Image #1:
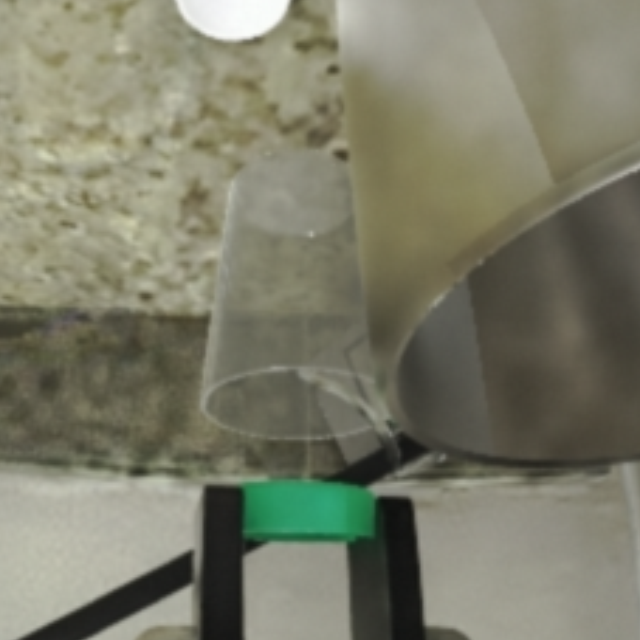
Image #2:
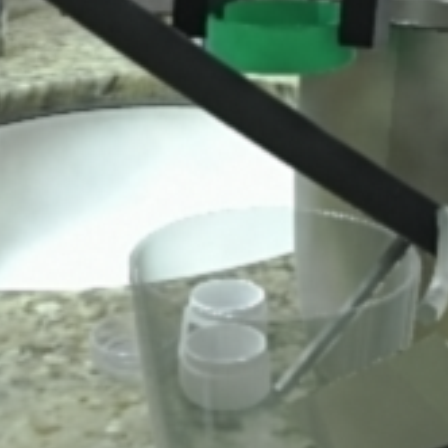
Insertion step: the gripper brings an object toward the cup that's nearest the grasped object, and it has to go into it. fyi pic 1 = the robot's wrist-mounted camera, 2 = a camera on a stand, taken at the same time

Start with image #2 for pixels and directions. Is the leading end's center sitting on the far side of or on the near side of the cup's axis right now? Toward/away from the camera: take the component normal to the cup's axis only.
far side
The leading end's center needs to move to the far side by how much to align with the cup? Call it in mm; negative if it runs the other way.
-31
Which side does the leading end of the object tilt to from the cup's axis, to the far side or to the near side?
far side
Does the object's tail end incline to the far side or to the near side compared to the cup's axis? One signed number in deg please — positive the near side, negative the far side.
+5
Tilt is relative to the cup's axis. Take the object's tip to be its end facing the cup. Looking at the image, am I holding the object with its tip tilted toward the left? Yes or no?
No
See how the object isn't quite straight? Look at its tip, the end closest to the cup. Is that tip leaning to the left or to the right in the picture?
Right
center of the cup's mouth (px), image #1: (298, 409)
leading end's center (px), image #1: (300, 491)
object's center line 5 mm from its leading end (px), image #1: (299, 516)
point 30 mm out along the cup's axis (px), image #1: (299, 520)
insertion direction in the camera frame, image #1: [0.01, -0.90, 0.43]
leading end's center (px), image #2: (280, 57)
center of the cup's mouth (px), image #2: (274, 254)
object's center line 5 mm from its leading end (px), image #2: (281, 32)
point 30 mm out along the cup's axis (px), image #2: (280, 87)
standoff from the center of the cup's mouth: 30 mm
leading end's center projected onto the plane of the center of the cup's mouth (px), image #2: (274, 199)
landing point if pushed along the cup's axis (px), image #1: (299, 358)
